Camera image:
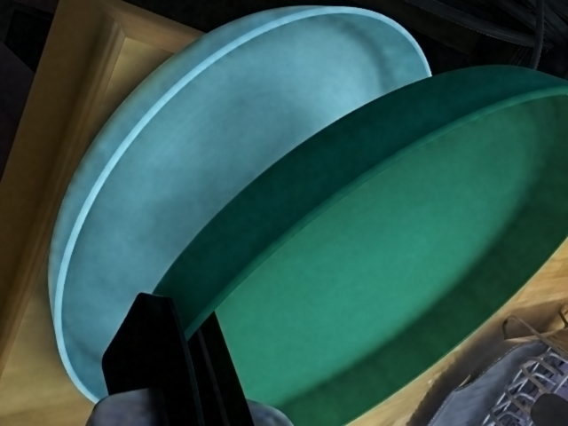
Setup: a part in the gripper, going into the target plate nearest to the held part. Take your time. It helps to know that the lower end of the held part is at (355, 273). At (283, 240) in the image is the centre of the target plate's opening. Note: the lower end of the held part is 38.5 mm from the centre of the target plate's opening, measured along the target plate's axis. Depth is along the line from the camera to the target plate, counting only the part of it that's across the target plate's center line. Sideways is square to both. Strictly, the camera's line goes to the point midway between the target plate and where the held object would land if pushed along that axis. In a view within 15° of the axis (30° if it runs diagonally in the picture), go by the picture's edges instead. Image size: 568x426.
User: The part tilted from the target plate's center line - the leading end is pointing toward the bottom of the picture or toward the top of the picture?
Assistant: up

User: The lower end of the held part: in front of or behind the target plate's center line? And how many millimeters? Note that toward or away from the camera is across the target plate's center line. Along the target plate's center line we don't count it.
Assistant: in front, 9.9 mm
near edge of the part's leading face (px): (246, 178)
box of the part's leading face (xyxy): [122, 63, 548, 420]
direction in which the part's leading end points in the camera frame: [-0.51, -0.69, 0.52]
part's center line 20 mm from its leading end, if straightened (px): (398, 308)
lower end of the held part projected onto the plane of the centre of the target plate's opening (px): (285, 216)
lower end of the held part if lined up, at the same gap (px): (350, 297)
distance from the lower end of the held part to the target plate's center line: 12.6 mm
